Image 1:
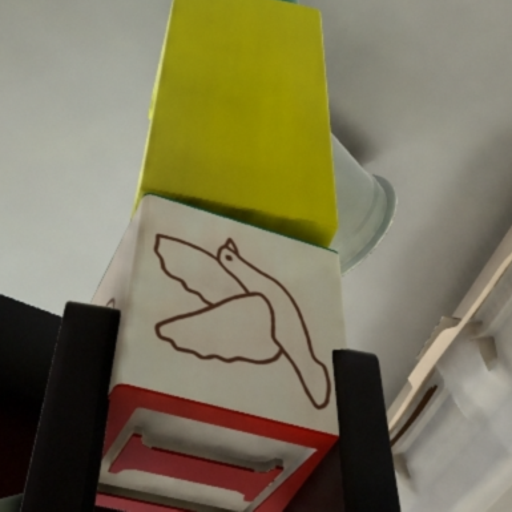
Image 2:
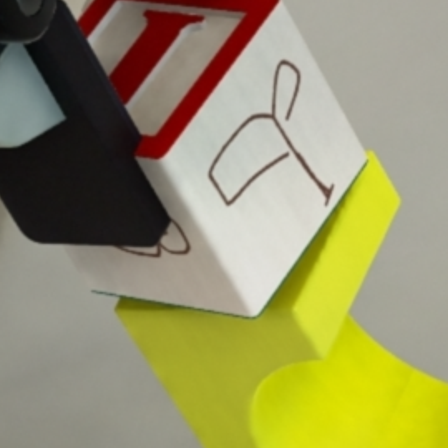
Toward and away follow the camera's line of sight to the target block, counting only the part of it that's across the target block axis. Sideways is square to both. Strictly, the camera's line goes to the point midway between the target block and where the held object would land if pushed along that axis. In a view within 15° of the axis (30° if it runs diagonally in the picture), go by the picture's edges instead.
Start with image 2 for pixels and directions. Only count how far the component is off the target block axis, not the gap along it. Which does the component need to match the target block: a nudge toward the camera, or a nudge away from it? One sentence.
It needs a nudge away from the camera.

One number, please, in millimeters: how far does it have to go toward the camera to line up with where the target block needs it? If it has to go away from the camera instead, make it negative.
-1.2 mm

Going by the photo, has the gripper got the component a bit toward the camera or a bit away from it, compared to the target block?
A bit toward the camera, 1.2 mm.

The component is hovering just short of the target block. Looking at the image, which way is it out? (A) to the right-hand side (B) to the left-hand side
B

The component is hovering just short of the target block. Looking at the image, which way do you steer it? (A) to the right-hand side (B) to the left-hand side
A

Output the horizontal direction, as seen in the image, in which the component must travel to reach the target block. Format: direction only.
right

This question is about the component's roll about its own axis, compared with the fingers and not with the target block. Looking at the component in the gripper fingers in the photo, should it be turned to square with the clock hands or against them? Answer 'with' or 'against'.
against

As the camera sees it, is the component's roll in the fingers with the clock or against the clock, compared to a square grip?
with the clock

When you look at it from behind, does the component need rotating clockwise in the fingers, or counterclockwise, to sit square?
counterclockwise

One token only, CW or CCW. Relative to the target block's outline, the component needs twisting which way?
CCW

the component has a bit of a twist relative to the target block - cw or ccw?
cw

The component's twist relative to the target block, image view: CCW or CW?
CW
